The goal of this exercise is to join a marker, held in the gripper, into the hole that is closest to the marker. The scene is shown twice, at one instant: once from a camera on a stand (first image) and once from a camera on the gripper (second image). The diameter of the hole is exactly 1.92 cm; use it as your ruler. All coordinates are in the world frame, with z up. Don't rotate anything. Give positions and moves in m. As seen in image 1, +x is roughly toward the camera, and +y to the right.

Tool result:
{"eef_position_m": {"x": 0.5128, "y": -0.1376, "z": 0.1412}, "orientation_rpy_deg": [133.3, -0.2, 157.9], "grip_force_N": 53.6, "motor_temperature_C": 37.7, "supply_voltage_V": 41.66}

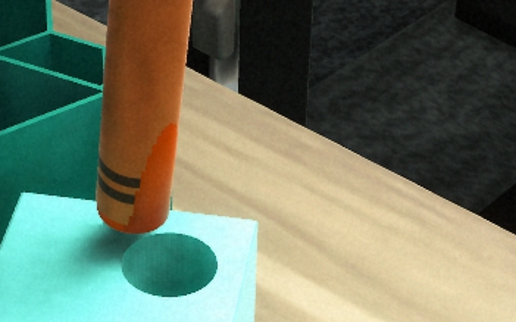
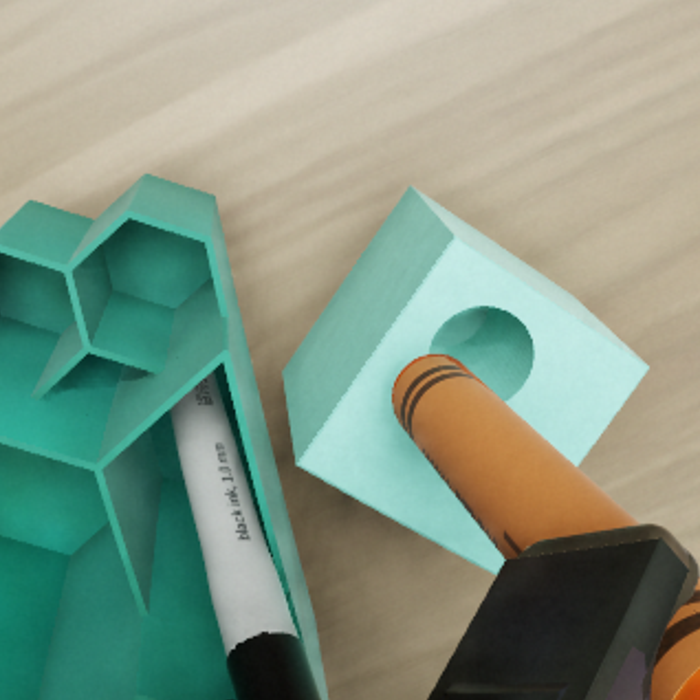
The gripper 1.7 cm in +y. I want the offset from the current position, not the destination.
{"x": 0.0000, "y": 0.0170, "z": 0.0000}
